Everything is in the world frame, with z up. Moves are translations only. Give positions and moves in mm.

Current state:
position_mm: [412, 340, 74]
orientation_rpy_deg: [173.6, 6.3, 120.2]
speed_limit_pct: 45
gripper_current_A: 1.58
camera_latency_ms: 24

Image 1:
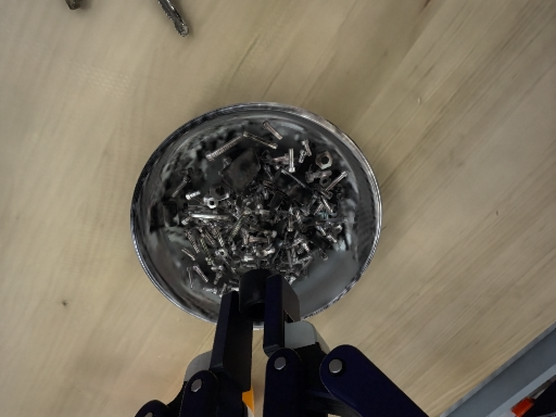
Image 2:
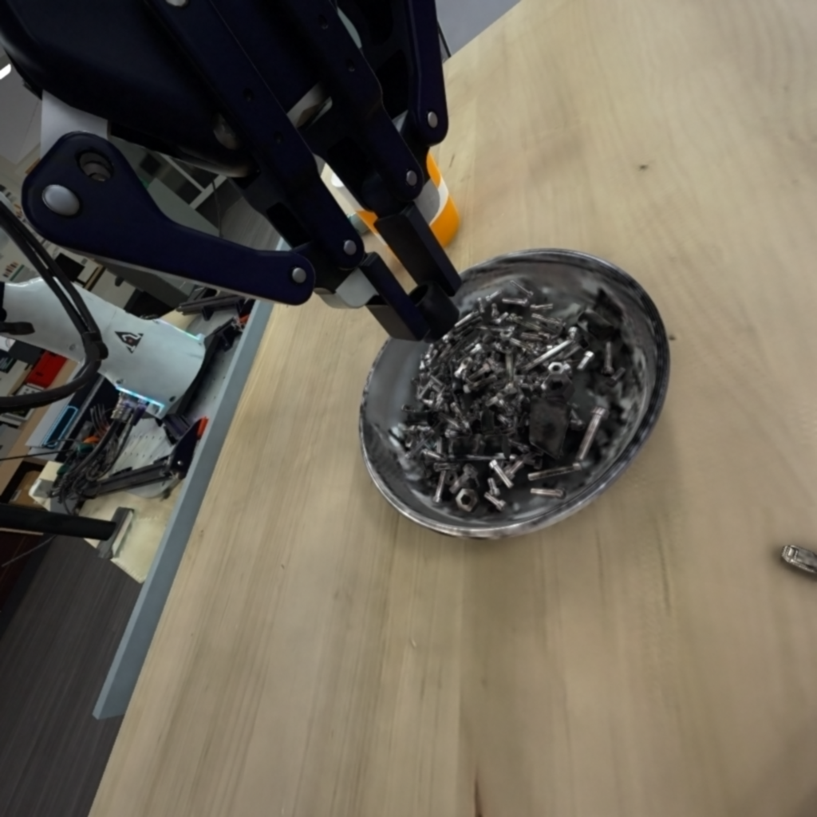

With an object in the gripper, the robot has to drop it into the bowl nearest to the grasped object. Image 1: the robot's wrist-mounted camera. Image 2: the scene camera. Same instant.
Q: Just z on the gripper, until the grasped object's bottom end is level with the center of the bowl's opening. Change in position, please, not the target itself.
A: [0, 0, -24]
